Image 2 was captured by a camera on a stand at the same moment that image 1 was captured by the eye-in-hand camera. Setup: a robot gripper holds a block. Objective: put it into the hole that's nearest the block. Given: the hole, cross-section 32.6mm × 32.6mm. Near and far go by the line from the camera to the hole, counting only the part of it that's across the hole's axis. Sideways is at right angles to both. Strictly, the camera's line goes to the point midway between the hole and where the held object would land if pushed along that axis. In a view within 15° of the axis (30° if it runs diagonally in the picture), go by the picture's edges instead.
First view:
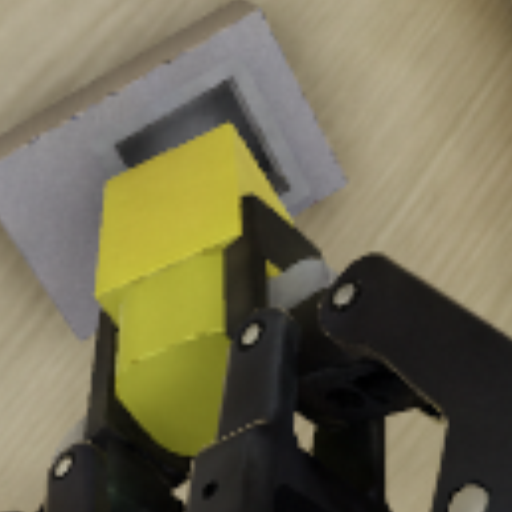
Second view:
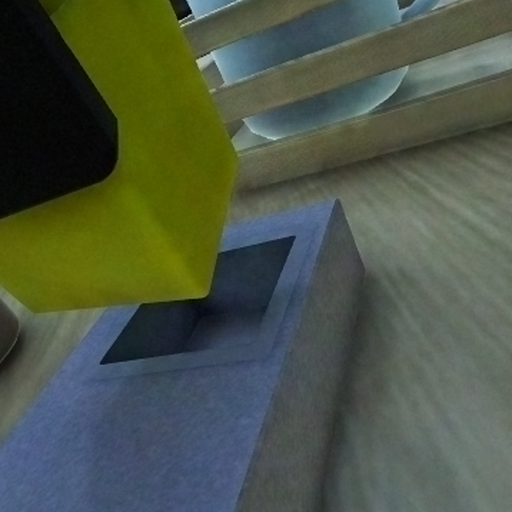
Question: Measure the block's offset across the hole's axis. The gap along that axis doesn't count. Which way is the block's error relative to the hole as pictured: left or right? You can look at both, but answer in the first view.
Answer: Left

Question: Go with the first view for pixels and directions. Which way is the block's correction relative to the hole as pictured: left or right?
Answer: Right

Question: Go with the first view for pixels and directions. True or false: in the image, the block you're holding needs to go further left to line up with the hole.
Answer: False

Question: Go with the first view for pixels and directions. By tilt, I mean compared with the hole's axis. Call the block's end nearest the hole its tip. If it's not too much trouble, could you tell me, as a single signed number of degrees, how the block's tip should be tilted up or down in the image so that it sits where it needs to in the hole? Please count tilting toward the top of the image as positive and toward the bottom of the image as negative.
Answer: -16°

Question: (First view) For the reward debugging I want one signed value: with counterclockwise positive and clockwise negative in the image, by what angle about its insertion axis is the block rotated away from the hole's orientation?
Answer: 2°

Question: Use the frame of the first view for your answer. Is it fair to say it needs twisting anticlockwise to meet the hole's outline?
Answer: No

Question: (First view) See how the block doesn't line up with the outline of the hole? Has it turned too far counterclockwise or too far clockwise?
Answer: counterclockwise

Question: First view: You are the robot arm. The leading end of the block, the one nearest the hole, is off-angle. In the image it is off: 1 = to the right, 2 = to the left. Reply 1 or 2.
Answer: 1

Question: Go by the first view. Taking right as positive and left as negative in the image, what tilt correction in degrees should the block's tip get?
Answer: -11°

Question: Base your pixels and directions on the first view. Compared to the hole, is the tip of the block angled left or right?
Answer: Right.

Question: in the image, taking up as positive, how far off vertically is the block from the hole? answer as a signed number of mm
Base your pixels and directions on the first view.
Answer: -2 mm

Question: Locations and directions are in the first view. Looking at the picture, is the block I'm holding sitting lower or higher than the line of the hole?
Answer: lower
